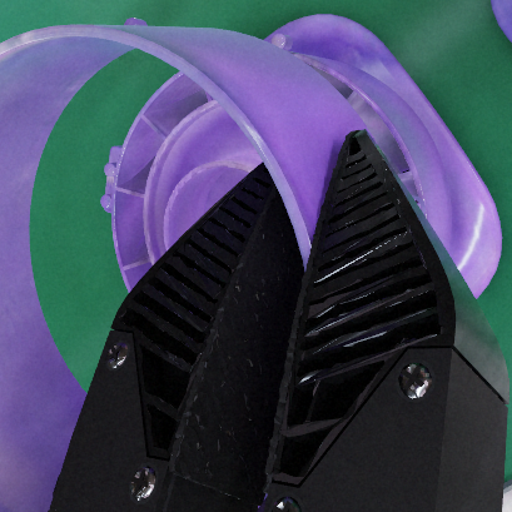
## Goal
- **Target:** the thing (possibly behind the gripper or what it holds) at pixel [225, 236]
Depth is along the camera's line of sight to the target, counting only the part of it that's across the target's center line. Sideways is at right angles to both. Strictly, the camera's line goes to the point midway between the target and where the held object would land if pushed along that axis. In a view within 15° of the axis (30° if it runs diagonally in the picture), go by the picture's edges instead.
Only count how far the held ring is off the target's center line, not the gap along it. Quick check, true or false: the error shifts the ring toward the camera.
True
